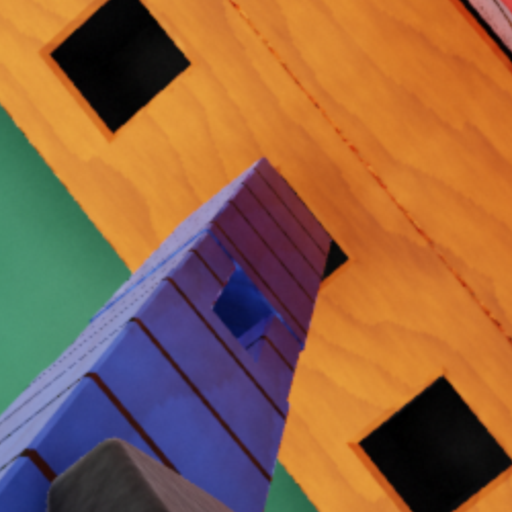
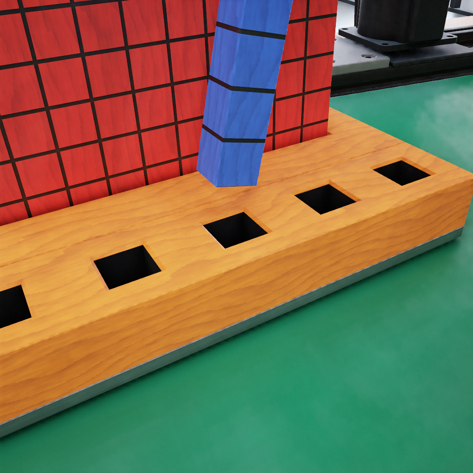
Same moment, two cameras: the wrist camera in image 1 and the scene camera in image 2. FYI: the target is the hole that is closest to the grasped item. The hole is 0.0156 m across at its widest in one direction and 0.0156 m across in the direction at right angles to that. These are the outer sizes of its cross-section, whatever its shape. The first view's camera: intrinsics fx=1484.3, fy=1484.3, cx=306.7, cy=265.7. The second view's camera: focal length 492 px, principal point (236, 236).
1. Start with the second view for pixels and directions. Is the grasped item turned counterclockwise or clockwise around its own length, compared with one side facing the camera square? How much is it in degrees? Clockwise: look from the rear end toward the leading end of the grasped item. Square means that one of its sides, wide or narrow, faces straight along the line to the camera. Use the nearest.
Counterclockwise, 30°
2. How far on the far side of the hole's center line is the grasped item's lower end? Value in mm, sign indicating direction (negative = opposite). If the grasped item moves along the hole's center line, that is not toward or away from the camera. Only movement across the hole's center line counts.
+2.7
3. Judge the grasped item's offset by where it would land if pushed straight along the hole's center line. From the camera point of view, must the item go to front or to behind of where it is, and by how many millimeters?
To front, 2.7 mm
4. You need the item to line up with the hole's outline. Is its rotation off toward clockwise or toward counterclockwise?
It's off toward clockwise.
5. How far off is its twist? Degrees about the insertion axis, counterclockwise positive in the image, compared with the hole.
-2
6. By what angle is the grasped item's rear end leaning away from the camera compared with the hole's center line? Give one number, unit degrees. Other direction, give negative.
+8
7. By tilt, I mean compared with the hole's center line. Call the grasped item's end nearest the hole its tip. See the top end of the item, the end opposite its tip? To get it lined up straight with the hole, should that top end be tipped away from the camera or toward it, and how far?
Toward the camera, 8 degrees.
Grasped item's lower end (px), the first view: (256, 231)
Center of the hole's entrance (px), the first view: (272, 251)
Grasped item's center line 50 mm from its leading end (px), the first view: (210, 311)
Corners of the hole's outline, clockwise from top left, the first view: (193, 243), (279, 168), (352, 259), (264, 333)
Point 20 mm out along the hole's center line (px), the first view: (232, 251)
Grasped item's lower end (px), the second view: (226, 178)
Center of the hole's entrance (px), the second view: (234, 226)
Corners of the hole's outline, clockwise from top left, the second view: (200, 222), (244, 208), (270, 231), (224, 247)
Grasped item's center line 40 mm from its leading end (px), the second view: (249, 38)
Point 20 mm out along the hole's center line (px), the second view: (232, 170)
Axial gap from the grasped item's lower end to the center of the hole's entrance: 16.1 mm
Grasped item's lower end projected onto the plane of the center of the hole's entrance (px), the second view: (228, 222)
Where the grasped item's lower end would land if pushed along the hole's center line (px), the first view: (287, 232)
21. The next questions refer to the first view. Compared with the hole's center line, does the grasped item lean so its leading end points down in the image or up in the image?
Up
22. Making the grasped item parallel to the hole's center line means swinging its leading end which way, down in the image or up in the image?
Down
